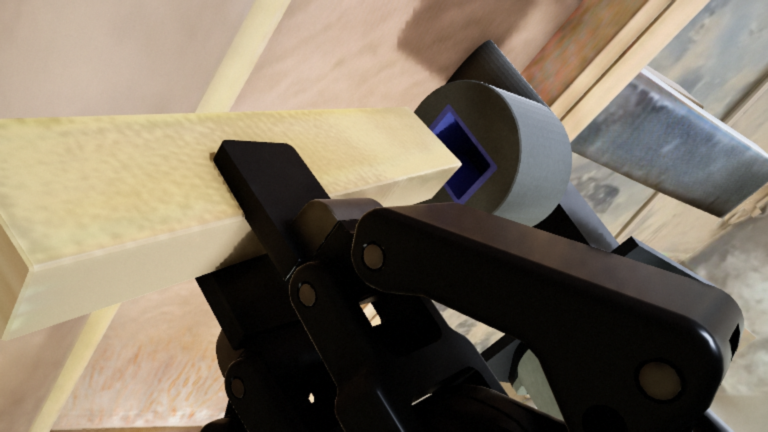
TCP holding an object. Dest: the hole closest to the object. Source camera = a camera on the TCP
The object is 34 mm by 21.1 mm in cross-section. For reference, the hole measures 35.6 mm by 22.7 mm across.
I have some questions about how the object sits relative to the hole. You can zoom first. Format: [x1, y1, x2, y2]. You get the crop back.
[140, 0, 560, 420]
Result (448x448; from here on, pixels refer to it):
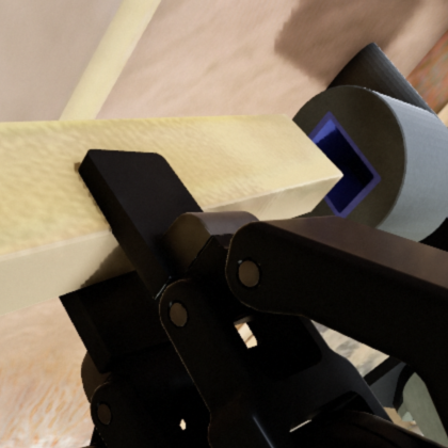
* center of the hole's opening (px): [334, 165]
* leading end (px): [298, 162]
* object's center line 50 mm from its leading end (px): [224, 175]
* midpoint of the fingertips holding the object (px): [95, 201]
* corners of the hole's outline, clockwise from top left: [330, 118], [374, 176], [339, 214], [299, 155]
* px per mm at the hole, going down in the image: 2.3
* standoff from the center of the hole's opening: 29.2 mm
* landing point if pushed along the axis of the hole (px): [342, 170]
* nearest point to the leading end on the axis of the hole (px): [290, 157]
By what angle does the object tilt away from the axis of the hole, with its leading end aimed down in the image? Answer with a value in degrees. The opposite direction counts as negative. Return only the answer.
-9.3
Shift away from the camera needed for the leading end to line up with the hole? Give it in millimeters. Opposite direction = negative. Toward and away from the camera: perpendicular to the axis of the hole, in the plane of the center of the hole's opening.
4.6
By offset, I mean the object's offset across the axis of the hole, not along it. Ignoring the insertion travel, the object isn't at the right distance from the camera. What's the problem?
It's too close to the camera.
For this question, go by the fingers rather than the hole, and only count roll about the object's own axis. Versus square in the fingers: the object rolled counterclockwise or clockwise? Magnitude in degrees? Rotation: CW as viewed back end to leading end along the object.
clockwise, 1.5 degrees
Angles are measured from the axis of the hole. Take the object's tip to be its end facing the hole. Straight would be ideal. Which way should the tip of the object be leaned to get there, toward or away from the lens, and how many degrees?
Toward the lens, 14.0°
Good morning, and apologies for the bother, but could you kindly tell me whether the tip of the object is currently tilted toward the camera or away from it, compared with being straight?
Away
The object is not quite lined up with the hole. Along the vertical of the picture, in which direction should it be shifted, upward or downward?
Upward
